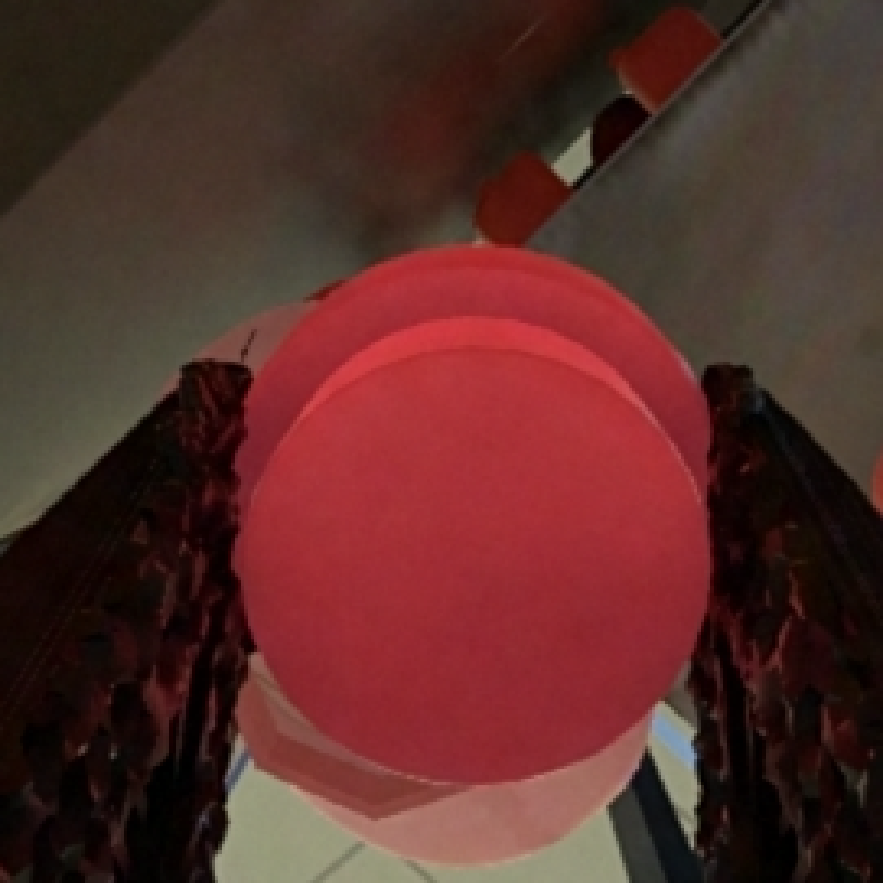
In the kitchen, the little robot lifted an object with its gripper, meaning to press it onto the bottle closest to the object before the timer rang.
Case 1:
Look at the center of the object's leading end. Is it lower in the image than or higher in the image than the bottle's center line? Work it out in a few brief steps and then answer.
Leading end at (474, 477), bottle at (378, 663)
Gap along the axis ≈ 13.2 mm
Pushed straight on, it lands at (472, 457)
Its miss has a component of 206.7 px up in the image
Scale that way ≈ 11.01 px/mm
Offset = 206.7 / 11.01 = 18.8 mm
=> higher

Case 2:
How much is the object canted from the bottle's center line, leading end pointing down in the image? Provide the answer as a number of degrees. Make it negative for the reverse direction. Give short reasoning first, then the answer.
Leading end at (474, 477)
20 mm back along its center line: (475, 549)
If it were straight, that would be at (478, 520)
The difference has a component of 28.7 px down in the image
At about 15.45 px/mm, that's 28.7 / 15.45 = 1.9 mm
Its rear end leans asin(1.9 / 20) = 5° that way, so its leading end points up in the image
=> -5

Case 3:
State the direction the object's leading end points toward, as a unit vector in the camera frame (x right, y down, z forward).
[0.03, 0.05, 1.00]
